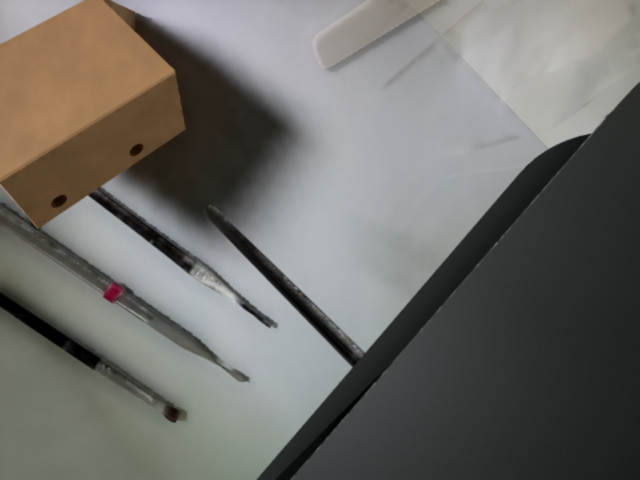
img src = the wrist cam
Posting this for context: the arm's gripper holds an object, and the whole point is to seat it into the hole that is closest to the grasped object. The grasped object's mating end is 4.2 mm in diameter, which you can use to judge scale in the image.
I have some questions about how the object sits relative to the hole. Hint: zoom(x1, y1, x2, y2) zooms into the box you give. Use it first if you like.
zoom(0, 0, 280, 280)
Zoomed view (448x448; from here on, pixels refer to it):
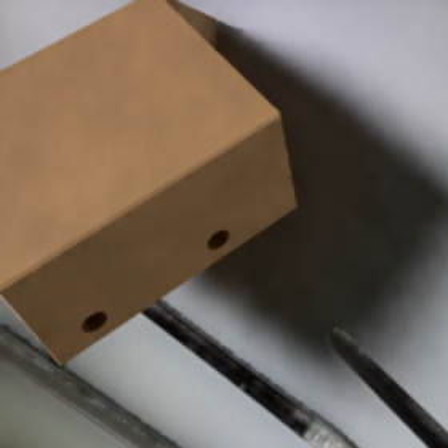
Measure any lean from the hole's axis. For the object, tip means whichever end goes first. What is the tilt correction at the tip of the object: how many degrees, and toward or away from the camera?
11° toward the camera
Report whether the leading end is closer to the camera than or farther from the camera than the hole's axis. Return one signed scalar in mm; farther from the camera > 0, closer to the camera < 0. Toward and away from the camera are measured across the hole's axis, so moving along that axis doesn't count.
-9.2
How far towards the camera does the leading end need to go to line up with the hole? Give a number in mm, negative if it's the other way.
-9.2
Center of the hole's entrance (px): [218, 239]
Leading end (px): [331, 333]
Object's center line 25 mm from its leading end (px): [419, 421]
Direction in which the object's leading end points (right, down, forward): [-0.68, -0.62, 0.39]
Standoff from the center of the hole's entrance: 34.6 mm
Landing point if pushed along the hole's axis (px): [211, 210]
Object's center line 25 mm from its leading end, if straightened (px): [424, 429]
